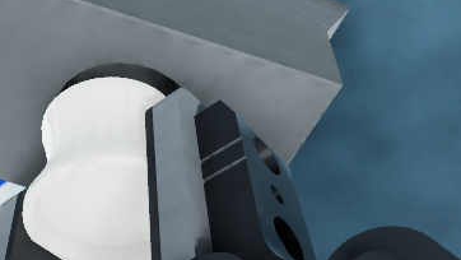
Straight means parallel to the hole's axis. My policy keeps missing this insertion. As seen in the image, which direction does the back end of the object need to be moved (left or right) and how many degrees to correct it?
Left, 7.9 degrees
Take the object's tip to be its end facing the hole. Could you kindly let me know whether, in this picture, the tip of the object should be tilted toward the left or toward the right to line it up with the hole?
The tip should be tilted toward the right.
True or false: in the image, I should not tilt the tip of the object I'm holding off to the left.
True
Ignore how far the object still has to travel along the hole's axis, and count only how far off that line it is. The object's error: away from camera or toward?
Toward the camera.
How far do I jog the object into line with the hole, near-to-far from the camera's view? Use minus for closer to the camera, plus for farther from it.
+0.6 mm
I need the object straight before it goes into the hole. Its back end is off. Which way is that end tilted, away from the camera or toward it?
Away from the camera.
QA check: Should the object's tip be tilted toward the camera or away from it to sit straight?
The tip should be tilted 4.7° away from the camera.
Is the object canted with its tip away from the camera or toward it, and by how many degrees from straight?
Tip toward the camera, 4.7°
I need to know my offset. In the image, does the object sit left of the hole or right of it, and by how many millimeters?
Left of it, 2.3 mm
